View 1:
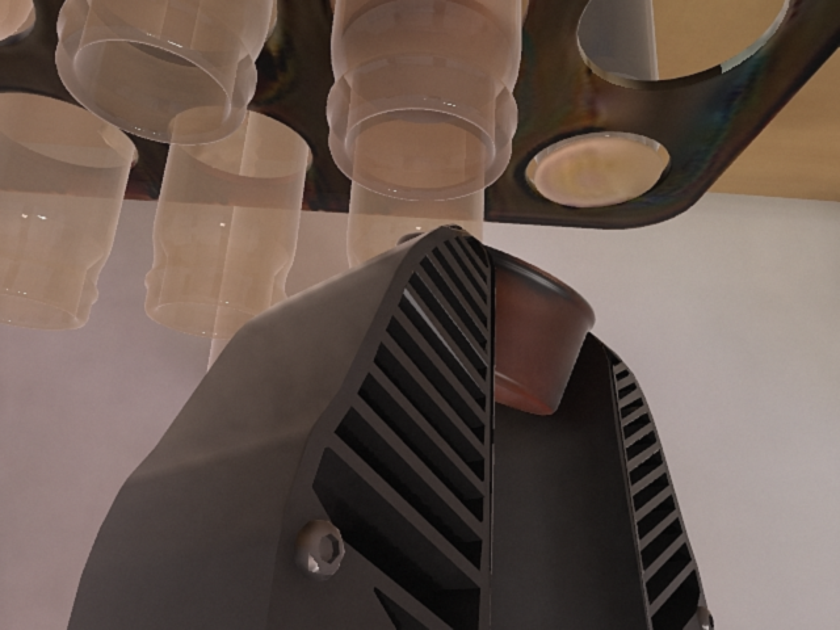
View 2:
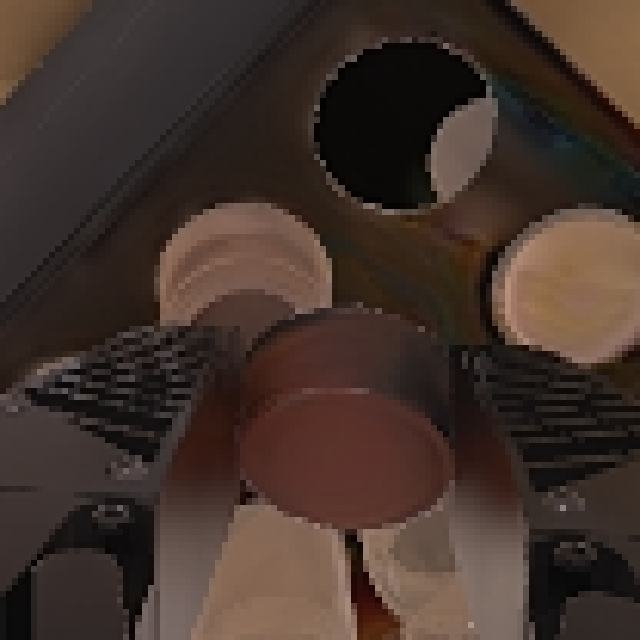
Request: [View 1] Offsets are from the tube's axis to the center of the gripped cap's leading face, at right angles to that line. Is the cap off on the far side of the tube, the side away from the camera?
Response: Yes

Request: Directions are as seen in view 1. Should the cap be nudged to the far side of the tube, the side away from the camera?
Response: No

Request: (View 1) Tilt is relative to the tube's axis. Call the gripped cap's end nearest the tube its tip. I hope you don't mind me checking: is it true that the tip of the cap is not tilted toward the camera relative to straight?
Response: No

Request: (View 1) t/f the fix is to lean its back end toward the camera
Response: true

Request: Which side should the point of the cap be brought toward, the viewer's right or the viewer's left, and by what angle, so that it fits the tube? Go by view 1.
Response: The viewer's left, 21°

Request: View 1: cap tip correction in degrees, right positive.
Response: -21

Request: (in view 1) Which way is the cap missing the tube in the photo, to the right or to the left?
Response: It's missing it to the right.

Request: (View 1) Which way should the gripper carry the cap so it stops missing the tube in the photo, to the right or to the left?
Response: It should carry it to the left.

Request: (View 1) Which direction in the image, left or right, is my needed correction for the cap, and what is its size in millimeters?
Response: Left, 11.5 mm
